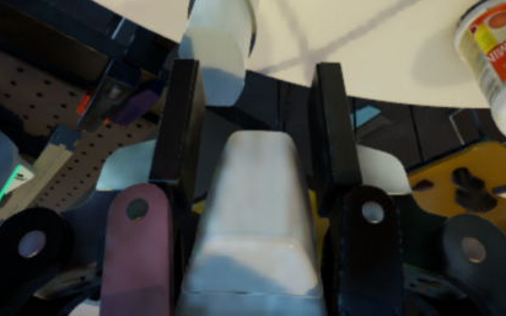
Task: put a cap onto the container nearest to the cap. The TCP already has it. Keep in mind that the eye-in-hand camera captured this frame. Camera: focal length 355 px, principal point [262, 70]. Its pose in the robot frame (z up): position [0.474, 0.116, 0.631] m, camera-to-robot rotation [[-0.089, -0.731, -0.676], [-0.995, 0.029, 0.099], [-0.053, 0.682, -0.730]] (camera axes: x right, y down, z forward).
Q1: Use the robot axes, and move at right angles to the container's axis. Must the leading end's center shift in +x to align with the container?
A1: Yes
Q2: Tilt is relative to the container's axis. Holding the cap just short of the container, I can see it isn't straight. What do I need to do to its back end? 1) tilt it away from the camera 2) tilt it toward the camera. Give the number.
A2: 1
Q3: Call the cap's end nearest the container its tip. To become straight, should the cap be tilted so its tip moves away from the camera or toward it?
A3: It should be tilted so its tip moves toward the camera.
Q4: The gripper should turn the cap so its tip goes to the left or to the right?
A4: So the tip goes to the left.
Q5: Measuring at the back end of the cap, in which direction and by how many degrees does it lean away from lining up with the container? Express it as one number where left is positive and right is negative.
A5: +2.6°
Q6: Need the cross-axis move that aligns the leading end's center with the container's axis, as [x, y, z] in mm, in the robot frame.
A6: [15.0, 18.4, 0.0]
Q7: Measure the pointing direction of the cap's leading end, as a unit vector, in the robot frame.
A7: [-0.46, 0.06, -0.88]
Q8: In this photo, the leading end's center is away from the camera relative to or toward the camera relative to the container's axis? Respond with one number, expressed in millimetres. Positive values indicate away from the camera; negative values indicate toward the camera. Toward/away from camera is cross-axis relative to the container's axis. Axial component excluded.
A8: +10.4
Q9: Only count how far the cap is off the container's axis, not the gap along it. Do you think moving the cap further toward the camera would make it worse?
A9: No
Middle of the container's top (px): [212, 70]
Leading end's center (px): [259, 199]
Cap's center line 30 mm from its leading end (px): [254, 281]
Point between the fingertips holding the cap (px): [256, 80]
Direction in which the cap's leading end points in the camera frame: [0.03, -0.26, 0.97]
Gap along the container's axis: 42.1 mm
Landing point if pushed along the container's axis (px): [265, 97]
